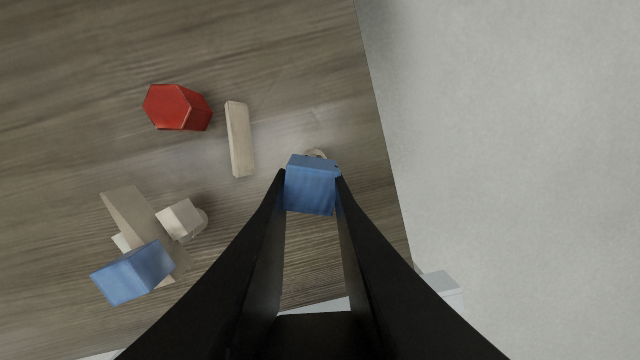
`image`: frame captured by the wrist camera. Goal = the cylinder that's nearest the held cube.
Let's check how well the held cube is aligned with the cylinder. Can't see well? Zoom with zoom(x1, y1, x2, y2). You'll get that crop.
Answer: zoom(250, 120, 350, 220)
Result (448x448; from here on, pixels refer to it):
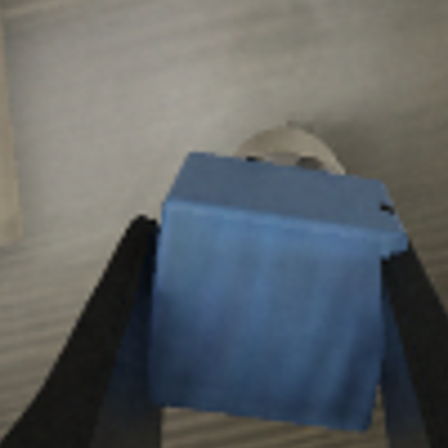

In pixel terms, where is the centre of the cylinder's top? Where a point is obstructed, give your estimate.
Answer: [279, 246]

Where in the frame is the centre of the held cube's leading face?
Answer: [274, 251]

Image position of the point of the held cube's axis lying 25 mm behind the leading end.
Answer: [272, 309]

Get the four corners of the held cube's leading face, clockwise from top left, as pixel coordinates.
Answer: [187, 149], [386, 180], [354, 346], [166, 320]

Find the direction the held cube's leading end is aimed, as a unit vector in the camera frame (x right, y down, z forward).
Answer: [-0.03, -0.31, 0.95]

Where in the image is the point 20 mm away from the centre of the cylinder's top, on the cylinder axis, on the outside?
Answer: [277, 270]

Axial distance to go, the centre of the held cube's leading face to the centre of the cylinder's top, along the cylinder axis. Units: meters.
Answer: Unclear when looking along the axis: probably 0.0000 to 0.0080 m. A look from the side would help.

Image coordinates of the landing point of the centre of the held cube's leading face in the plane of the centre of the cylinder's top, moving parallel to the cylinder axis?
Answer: [274, 247]

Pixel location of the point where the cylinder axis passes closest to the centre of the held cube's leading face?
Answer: [278, 250]

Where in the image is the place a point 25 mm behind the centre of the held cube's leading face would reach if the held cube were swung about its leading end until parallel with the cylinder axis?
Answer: [270, 285]

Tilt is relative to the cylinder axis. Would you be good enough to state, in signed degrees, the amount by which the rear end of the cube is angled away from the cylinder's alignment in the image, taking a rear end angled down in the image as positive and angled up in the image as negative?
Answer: +7°

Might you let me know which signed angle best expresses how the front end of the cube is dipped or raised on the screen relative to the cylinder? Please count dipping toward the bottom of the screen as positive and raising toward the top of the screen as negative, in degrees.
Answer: -7°
